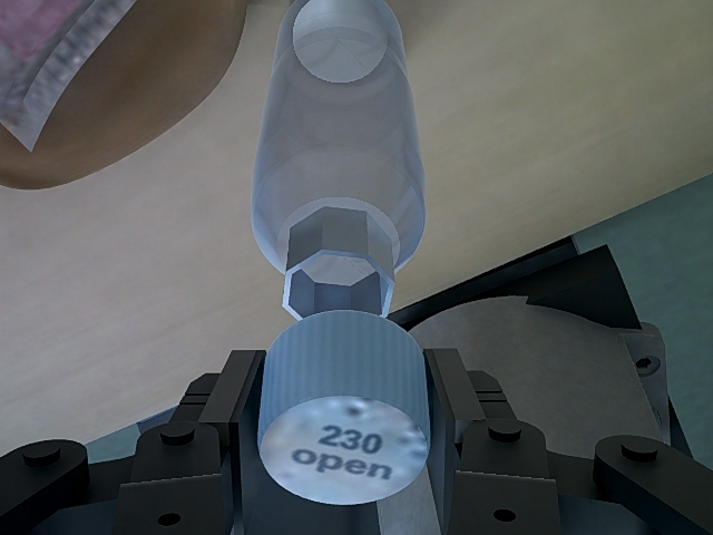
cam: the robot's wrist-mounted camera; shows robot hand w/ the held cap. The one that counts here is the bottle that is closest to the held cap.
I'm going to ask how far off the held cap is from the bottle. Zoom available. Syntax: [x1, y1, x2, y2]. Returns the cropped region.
[130, 145, 520, 535]
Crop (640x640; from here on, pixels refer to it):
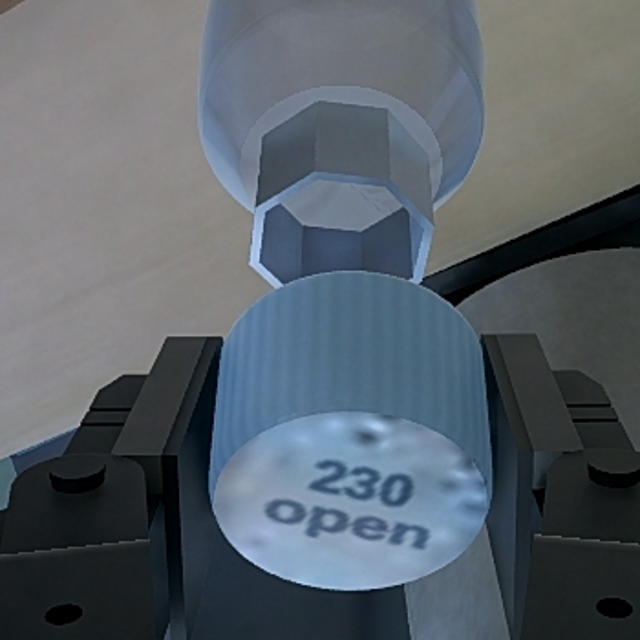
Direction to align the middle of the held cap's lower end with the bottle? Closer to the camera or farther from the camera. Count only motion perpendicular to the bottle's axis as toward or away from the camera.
farther
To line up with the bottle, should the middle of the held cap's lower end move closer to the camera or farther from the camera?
farther
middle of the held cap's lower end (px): (352, 368)
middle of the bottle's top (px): (340, 245)
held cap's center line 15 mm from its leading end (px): (351, 458)
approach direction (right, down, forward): [-0.01, -0.62, 0.79]
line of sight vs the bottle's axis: 40°
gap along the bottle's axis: 30 mm
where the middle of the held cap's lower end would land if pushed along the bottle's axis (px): (351, 219)
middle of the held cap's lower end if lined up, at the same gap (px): (339, 395)
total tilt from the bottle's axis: 1°
